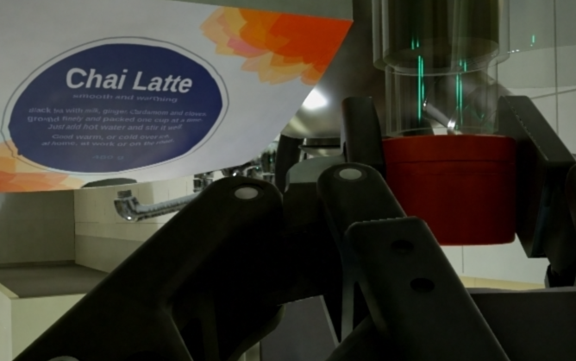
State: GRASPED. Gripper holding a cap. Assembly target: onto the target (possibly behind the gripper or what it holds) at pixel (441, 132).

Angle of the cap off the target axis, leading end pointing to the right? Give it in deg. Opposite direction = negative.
0
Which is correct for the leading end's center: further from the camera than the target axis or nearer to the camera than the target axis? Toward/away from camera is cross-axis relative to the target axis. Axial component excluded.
nearer
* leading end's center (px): (441, 141)
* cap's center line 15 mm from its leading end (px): (441, 209)
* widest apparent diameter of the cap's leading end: 145 px
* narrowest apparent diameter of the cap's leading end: 13 px
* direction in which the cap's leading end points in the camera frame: [-0.01, -1.00, -0.01]
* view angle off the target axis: 84°
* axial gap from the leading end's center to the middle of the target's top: 3.1 mm
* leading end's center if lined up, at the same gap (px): (441, 145)
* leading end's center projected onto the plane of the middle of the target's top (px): (441, 128)
